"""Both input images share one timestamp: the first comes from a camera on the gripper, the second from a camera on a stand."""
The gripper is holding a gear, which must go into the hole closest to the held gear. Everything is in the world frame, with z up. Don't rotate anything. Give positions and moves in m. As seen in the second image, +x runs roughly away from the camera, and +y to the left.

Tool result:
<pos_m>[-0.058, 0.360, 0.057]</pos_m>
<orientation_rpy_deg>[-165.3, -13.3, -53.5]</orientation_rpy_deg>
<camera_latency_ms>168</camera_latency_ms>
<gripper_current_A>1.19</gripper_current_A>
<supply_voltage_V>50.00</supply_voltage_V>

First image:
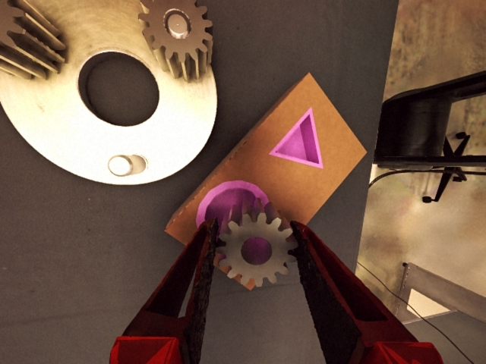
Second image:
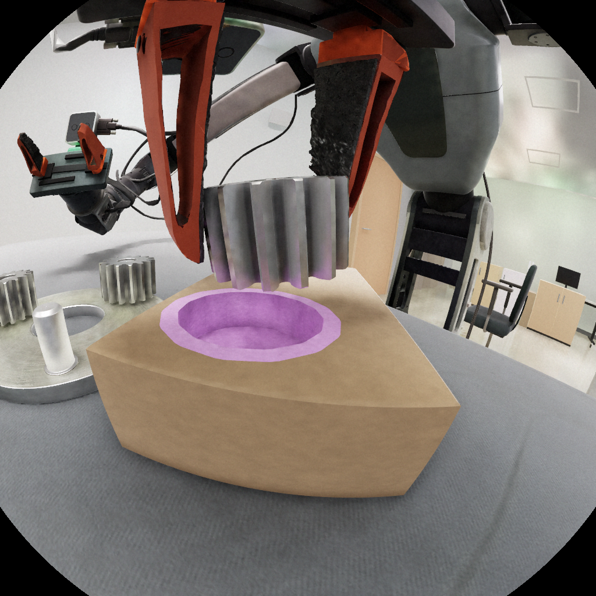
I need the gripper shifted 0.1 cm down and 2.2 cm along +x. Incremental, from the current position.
[0.022, 0.000, -0.001]
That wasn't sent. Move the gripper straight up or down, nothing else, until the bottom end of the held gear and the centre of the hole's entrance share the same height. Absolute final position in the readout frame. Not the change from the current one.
[-0.058, 0.360, 0.041]
